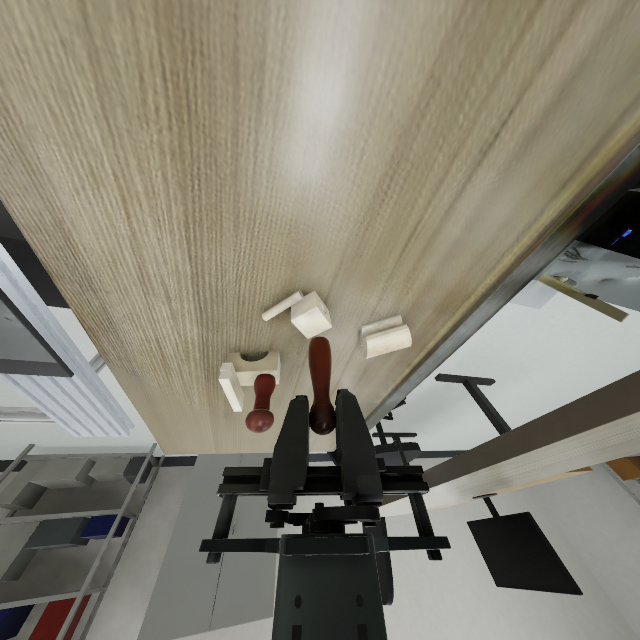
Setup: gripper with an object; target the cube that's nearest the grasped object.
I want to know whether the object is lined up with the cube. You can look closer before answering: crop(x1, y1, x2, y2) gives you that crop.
crop(250, 280, 430, 460)
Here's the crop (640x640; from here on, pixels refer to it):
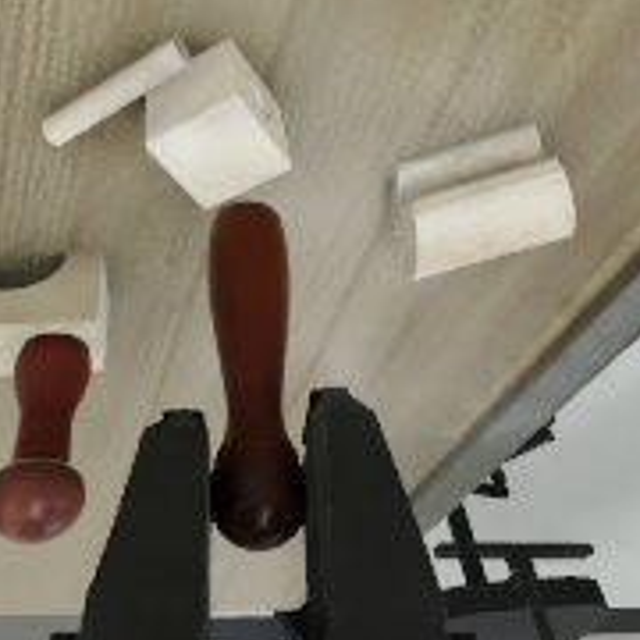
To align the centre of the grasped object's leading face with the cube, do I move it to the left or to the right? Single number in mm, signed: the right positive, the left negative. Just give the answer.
-4.9
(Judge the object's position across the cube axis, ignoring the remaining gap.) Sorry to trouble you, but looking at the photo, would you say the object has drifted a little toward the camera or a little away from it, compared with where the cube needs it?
away
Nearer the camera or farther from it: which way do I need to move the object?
Nearer the camera.
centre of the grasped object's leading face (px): [246, 223]
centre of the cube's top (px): [220, 158]
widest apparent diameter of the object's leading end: 71 px
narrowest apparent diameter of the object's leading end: 48 px
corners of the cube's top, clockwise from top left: [142, 146], [238, 96], [293, 170], [204, 212]
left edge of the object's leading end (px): [210, 226]
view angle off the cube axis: 42°
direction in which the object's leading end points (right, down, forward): [-0.03, -0.66, 0.75]
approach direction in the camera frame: [-0.09, -0.64, 0.76]
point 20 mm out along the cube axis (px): [225, 213]
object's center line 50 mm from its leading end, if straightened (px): [270, 418]
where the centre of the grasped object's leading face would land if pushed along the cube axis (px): [239, 163]
